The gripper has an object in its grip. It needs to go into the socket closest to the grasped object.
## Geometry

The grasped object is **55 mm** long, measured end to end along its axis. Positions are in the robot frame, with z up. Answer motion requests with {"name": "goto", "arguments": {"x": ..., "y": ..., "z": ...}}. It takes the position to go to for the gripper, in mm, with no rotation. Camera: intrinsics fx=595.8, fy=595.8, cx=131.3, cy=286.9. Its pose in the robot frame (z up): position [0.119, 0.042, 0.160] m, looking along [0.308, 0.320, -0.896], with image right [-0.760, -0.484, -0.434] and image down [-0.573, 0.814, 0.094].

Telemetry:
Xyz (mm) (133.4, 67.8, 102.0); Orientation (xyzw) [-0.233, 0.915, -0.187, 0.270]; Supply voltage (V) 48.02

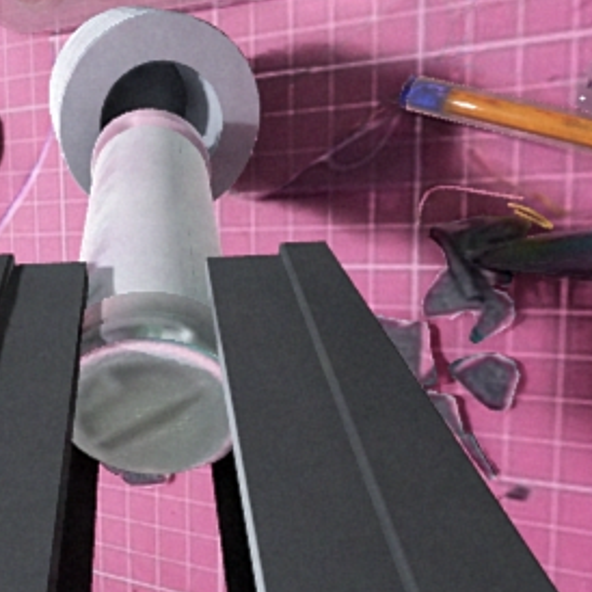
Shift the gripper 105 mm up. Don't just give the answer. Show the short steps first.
Now at (133.4, 67.8, 102.0)
Move by (0.0, 0.0, 105.0)
x: 133.4 + 0.0 = 133.4
y: 67.8 + 0.0 = 67.8
z: 102.0 + 105.0 = 207.0
Answer: {"name": "goto", "arguments": {"x": 133.4, "y": 67.8, "z": 207.0}}
